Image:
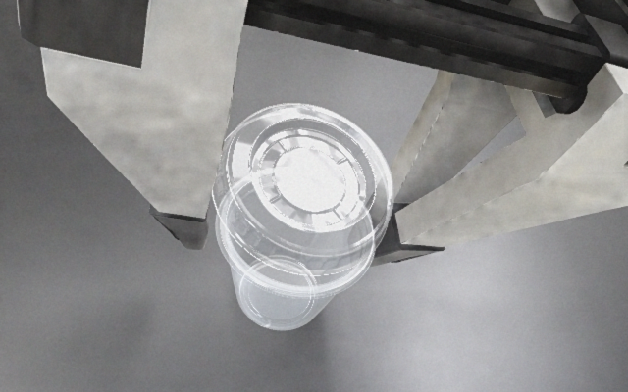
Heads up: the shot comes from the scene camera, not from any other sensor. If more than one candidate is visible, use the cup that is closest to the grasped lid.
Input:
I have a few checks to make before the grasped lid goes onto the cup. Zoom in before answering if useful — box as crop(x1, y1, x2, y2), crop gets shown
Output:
crop(130, 50, 400, 320)
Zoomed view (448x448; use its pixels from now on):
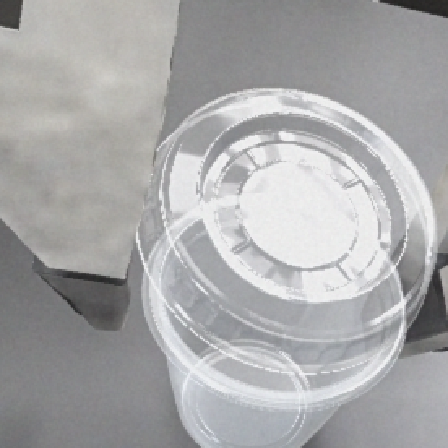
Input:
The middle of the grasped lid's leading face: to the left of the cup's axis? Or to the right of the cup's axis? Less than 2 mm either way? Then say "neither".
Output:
neither
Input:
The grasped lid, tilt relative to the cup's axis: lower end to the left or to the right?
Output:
left
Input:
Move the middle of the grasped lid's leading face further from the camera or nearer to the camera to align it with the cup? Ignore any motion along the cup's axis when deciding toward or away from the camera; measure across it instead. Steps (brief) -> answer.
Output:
Lower end at [289, 228], cup at [279, 288]
Gap along the axis ≈ 11.8 mm
Pushed straight on, it lands at [276, 276]
Its miss has a component of 11.1 px further from the camera
Scale that way ≈ 4.77 px/mm
Offset = 11.1 / 4.77 = 2.3 mm
=> nearer
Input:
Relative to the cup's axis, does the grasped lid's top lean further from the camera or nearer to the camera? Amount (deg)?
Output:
9 degrees nearer
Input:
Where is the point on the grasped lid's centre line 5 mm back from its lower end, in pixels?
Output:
[299, 212]
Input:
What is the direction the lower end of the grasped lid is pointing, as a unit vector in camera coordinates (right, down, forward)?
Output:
[-0.31, 0.48, 0.82]
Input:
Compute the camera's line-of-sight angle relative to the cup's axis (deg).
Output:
39
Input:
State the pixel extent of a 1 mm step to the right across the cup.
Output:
6.2
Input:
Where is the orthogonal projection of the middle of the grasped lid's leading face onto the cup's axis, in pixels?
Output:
[292, 241]
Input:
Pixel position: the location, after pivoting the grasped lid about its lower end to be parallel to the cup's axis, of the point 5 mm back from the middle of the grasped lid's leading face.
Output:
[295, 206]
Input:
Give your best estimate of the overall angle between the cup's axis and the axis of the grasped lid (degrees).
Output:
13
